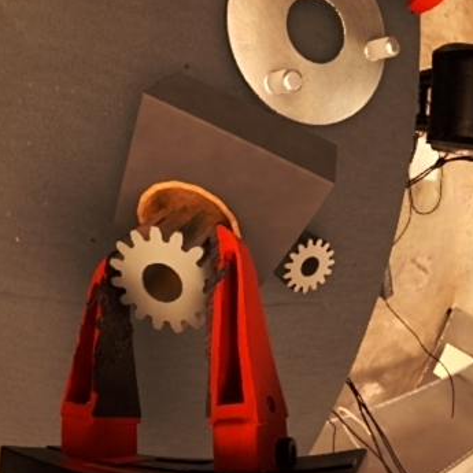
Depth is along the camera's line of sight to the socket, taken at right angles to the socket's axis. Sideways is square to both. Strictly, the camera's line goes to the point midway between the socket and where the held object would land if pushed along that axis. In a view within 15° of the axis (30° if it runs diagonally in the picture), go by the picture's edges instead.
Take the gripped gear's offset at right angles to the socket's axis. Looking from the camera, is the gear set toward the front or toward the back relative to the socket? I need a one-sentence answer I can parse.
It is set toward the front.
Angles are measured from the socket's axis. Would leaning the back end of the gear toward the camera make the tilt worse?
Yes
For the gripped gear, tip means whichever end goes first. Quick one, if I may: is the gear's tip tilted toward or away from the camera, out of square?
Away
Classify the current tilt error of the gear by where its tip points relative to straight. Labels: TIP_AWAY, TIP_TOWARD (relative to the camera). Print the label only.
TIP_AWAY
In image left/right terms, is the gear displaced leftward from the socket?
No
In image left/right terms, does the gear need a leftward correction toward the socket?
Yes
